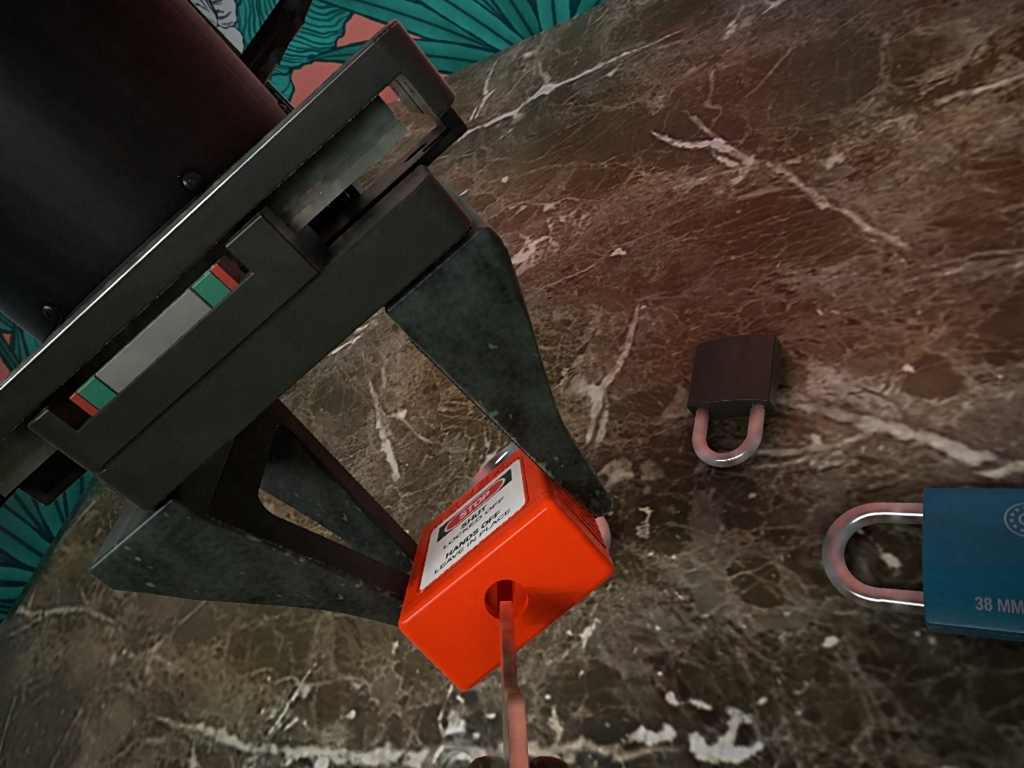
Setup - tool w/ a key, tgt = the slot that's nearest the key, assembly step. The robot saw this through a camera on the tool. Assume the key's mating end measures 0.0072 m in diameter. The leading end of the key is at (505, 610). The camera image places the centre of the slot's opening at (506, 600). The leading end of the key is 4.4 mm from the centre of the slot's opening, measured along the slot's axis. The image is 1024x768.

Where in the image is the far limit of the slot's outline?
(507, 620)
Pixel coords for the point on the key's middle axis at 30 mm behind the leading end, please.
(511, 726)
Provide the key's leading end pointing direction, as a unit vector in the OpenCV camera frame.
[-0.04, -0.22, 0.97]
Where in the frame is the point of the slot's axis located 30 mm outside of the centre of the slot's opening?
(511, 701)
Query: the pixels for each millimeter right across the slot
5.3
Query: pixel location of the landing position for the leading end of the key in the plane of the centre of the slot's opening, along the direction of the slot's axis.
(505, 598)
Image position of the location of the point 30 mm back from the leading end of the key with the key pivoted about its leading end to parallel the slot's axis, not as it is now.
(510, 719)
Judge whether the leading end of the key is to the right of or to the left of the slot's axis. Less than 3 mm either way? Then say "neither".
neither
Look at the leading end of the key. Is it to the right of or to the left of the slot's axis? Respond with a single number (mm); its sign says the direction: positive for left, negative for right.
0.2
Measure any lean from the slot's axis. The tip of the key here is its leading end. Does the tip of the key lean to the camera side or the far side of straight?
It leans to the camera side, by 2°.
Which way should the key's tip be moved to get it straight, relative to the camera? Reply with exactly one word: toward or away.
away
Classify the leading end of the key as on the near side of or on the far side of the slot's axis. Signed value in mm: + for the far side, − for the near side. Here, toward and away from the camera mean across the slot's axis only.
-0.3
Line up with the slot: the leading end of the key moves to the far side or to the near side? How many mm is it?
far side, 0.3 mm
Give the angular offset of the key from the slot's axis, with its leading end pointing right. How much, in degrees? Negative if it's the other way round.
0
